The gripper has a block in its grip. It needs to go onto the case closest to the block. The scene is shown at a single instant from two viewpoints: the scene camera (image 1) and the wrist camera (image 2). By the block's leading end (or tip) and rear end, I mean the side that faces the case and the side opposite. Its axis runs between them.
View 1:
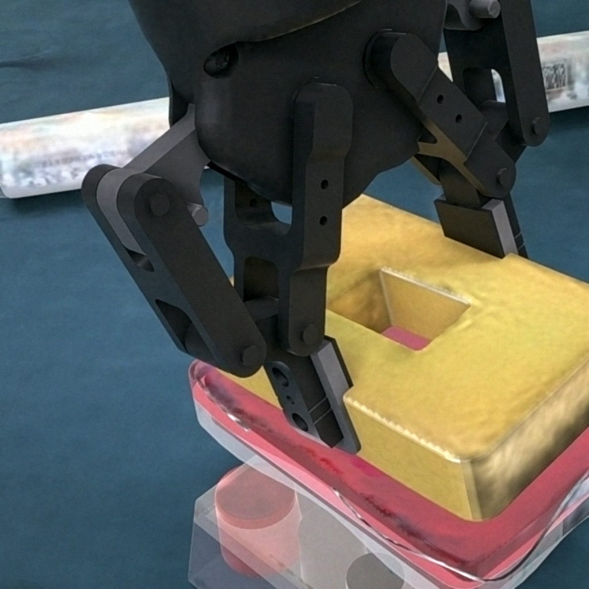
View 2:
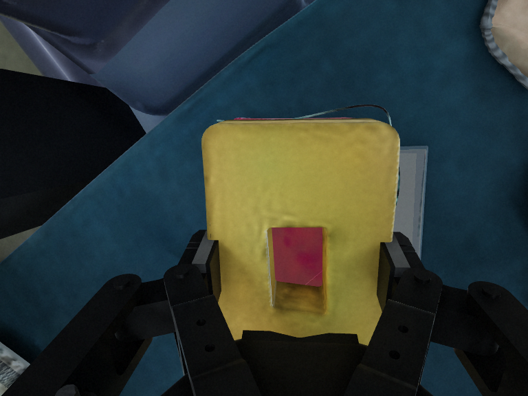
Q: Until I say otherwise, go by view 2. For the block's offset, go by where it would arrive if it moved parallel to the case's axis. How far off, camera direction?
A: 5.2 mm too close to the camera.

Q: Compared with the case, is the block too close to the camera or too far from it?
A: Too close

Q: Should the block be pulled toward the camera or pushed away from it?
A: pushed

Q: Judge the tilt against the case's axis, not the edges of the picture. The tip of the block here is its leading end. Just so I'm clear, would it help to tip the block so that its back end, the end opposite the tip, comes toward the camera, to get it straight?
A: Yes

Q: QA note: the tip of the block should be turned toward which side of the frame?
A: Right

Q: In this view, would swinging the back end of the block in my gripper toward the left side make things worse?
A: No

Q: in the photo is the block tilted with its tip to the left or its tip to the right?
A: left

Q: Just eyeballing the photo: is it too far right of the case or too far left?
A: It's too far left.
